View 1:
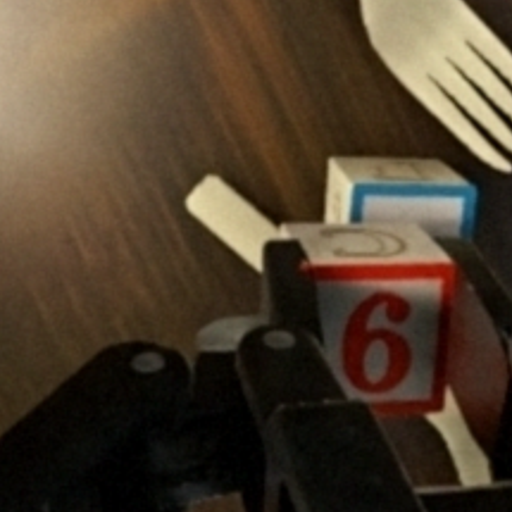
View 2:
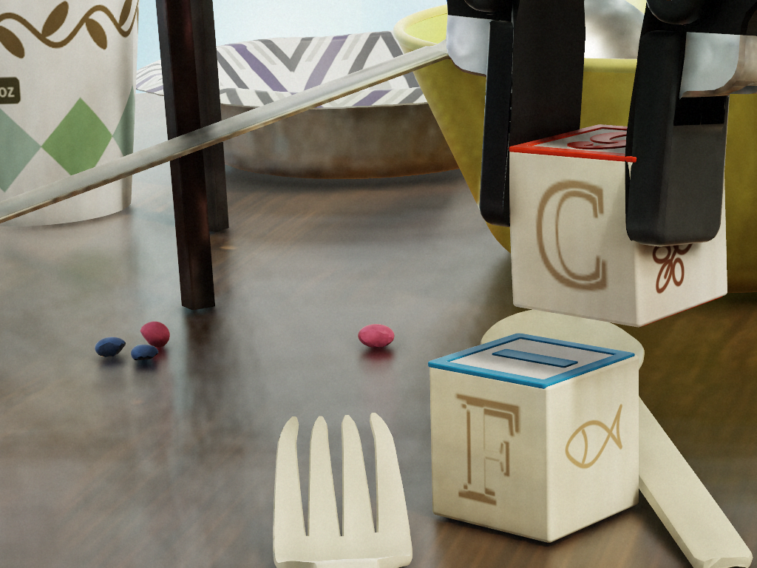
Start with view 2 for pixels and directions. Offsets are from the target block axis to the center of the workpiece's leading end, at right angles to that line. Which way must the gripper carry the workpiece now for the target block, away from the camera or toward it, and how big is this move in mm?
Away from the camera, 4.4 mm.

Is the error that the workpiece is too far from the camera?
No

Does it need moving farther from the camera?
Yes.

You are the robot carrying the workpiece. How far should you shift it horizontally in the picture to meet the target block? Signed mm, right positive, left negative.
-16.6 mm

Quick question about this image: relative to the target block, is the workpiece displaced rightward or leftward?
It's displaced rightward.

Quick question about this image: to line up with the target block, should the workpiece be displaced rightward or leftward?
It should be displaced leftward.
